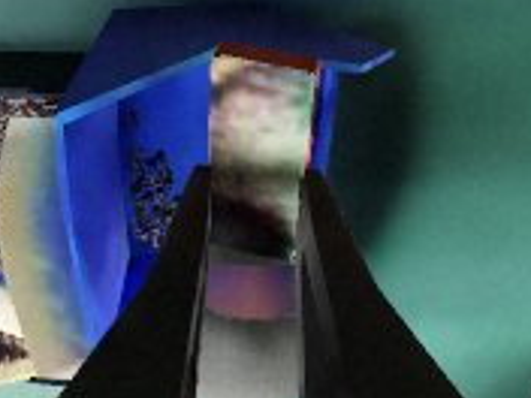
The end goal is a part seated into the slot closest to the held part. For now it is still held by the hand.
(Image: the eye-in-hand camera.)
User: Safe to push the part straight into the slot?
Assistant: Not yet. Roll the part 18° anticlockwise, as seen from its rear end. Then slide it straight in.
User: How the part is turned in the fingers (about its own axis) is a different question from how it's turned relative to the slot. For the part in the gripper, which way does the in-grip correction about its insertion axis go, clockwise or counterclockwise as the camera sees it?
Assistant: counterclockwise
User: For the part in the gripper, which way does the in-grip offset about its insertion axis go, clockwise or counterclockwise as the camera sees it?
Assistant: clockwise
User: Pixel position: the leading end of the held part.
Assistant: [252, 245]
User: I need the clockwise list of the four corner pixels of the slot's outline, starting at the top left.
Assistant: [206, 240], [296, 242], [299, 265], [206, 263]
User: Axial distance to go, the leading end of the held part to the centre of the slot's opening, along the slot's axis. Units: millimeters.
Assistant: 2.2 mm
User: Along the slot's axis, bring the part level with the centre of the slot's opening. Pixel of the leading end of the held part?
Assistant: [252, 252]
